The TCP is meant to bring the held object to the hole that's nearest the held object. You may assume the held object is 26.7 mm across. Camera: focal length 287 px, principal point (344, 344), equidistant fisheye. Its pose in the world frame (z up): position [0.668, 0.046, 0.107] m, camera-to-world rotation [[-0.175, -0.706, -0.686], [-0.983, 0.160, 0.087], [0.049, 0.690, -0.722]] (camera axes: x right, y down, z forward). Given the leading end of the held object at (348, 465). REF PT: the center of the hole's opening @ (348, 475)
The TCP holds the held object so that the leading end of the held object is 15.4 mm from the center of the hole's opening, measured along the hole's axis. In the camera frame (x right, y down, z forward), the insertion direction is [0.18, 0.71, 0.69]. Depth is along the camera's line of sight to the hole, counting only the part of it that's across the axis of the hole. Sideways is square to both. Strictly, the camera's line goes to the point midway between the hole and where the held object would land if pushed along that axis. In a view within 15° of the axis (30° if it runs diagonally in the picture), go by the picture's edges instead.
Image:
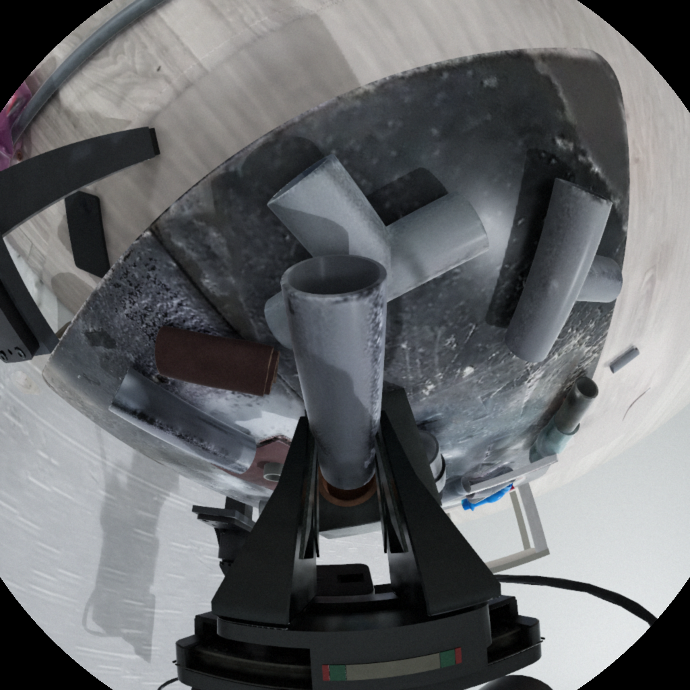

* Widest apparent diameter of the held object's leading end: 56 px
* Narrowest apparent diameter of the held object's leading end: 48 px
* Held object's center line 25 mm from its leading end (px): (346, 437)
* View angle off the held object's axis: 28°
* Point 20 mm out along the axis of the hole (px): (340, 461)
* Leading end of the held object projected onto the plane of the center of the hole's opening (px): (353, 475)

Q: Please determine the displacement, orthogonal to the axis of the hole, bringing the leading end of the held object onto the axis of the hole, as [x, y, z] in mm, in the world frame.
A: [0.0, 2.7, -0.3]

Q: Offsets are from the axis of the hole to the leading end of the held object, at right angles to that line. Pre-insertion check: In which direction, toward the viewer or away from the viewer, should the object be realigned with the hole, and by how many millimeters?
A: Away from the viewer, 1.2 mm

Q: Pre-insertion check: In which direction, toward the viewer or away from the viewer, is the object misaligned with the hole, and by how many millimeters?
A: Toward the viewer, 1.2 mm

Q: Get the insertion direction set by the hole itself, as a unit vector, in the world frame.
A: [-1.00, 0.00, 0.00]

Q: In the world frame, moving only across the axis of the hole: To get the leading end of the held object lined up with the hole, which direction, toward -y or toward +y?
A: +y

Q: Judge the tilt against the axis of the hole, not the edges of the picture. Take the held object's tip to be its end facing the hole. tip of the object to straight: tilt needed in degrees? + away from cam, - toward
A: +2°

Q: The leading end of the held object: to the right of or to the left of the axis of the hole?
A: Right

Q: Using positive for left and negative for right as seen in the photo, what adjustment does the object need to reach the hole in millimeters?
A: +2.4 mm
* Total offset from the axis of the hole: 2.7 mm
